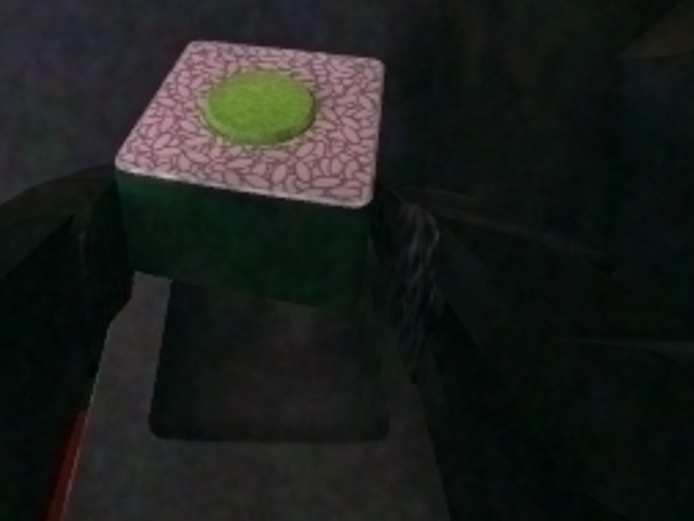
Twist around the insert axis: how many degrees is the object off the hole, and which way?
11°, clockwise
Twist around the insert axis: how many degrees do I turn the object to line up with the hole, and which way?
11°, counterclockwise
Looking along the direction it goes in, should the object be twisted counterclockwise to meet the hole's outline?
Yes.
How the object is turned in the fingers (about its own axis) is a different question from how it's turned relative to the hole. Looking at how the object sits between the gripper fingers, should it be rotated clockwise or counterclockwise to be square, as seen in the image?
Counterclockwise
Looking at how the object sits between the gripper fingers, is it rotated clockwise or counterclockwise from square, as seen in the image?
Clockwise
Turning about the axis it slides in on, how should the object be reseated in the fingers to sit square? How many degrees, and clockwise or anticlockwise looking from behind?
12 degrees anticlockwise
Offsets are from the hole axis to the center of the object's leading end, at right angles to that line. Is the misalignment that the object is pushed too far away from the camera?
Yes
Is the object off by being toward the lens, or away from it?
Away from the lens, 3.3 mm.
